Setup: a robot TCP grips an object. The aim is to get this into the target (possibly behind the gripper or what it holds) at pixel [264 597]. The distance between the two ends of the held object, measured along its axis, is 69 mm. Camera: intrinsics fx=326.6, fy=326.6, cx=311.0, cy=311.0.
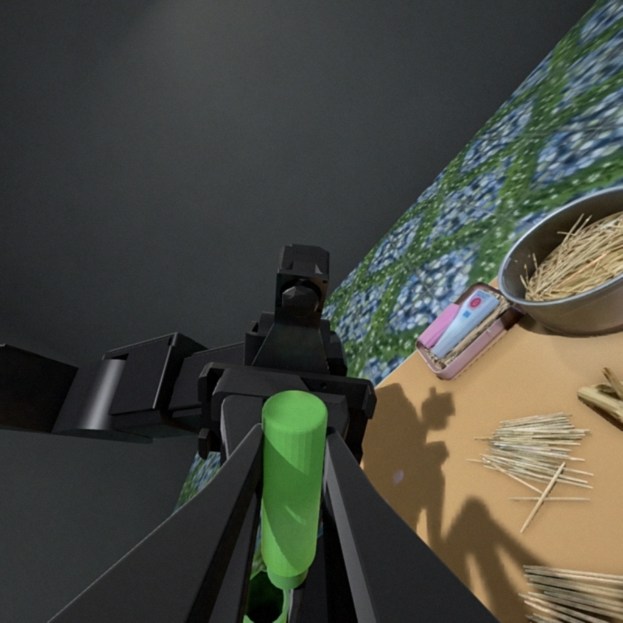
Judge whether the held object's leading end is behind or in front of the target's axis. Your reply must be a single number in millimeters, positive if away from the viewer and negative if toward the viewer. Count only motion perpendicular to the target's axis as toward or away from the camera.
2

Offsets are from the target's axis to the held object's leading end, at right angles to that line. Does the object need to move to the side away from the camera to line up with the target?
No

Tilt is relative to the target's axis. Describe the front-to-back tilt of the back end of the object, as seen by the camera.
Leaning away from the camera

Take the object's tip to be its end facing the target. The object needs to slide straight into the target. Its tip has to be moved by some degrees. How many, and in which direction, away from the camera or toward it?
3 degrees, away from the camera.

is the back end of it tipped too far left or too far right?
left

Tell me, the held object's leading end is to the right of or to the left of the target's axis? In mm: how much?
right, 7 mm

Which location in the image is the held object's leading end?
(287, 566)

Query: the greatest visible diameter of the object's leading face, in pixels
44 px

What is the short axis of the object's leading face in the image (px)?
41 px

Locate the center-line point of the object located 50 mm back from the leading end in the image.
(292, 457)

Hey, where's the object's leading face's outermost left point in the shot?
(267, 564)

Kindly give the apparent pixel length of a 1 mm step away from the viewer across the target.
3.2

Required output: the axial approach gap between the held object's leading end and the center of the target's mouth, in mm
18 mm

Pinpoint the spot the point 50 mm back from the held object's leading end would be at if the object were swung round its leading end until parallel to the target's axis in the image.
(305, 465)

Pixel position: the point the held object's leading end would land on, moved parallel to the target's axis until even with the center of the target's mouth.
(282, 594)
